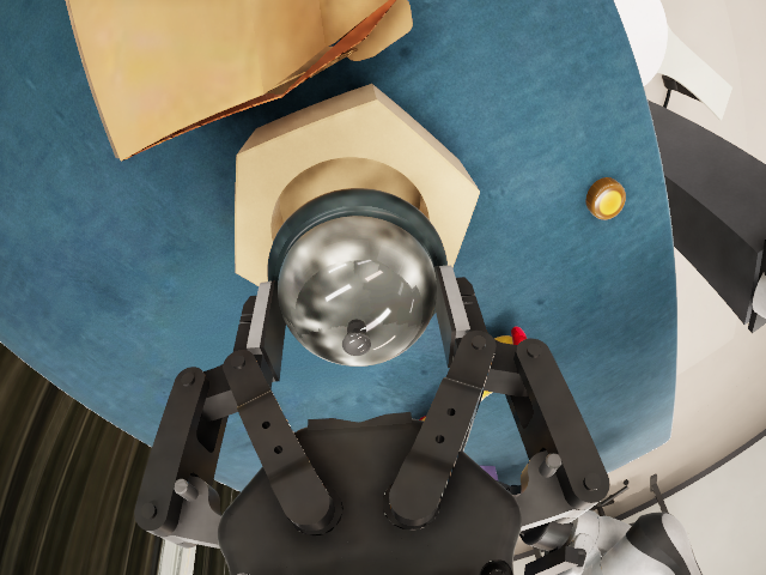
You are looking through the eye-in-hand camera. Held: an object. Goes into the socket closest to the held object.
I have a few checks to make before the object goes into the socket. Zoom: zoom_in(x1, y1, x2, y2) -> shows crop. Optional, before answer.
zoom_in(170, 100, 500, 430)
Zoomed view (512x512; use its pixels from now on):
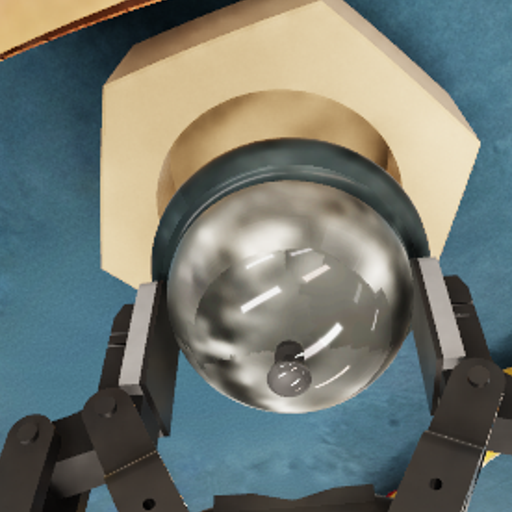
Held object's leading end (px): [290, 272]
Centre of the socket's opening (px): [279, 206]
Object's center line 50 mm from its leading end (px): [289, 375]
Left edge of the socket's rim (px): [157, 211]
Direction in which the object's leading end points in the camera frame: [-0.05, -0.48, 0.88]
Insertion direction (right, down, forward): [-0.08, -0.62, 0.78]
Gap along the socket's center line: 34 mm
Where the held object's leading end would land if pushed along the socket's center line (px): [288, 212]
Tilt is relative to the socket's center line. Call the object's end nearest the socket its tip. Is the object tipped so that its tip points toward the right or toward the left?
Its tip points toward the right.
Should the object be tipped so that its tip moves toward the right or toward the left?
Its tip should move toward the left.
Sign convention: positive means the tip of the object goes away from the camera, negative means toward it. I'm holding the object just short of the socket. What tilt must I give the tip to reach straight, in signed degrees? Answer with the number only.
-10
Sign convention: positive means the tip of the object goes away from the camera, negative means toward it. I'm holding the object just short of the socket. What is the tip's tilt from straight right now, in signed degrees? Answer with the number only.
10
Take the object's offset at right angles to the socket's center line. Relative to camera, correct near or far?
Near
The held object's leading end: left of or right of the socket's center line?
Right
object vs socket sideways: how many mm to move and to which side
3 mm, left
